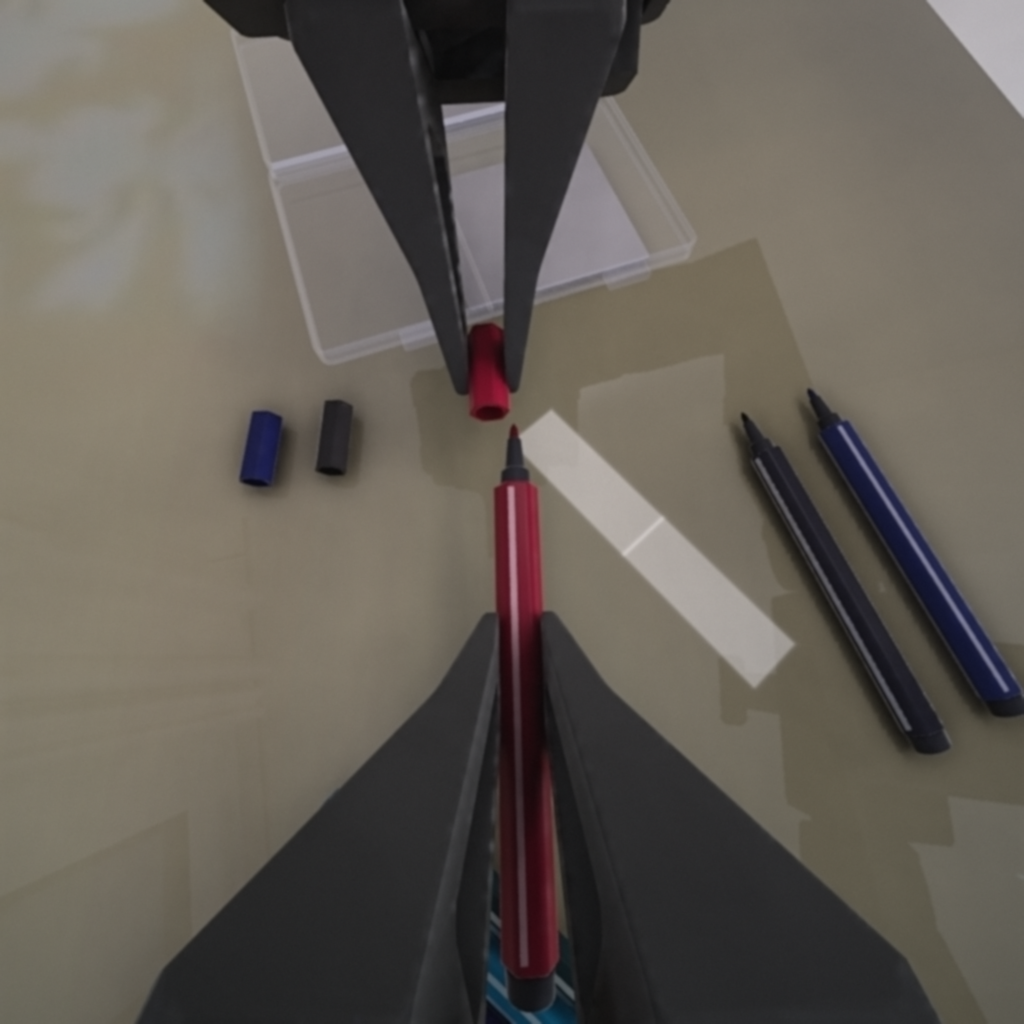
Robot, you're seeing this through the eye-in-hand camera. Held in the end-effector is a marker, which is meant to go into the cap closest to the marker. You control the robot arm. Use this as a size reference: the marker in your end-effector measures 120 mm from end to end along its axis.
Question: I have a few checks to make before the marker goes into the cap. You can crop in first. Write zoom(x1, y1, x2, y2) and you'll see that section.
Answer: zoom(390, 280, 640, 530)
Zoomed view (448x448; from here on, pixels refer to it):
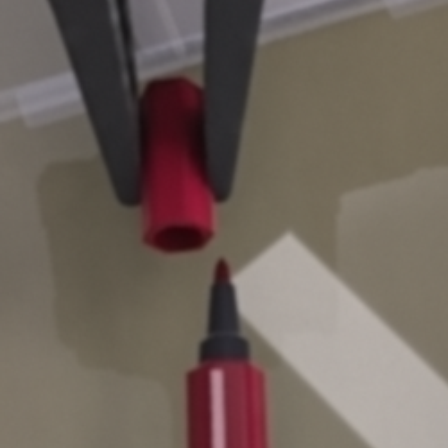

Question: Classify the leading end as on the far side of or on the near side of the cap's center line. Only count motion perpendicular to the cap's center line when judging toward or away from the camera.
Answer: Near side

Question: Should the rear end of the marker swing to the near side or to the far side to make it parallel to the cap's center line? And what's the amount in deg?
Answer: 0.1° to the near side

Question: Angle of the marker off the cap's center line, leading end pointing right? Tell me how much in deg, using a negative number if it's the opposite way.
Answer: 1.4

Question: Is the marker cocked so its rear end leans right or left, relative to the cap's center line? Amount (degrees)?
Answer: 1.4° left

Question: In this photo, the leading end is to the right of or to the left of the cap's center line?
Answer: Right
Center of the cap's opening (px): [178, 238]
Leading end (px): [221, 257]
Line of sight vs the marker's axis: 63.5°
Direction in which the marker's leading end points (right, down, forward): [-0.03, -0.96, 0.27]
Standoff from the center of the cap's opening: 7.6 mm
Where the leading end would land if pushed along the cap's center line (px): [218, 210]
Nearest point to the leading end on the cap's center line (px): [180, 283]
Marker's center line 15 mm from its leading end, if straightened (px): [227, 354]
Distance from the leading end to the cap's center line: 10.3 mm
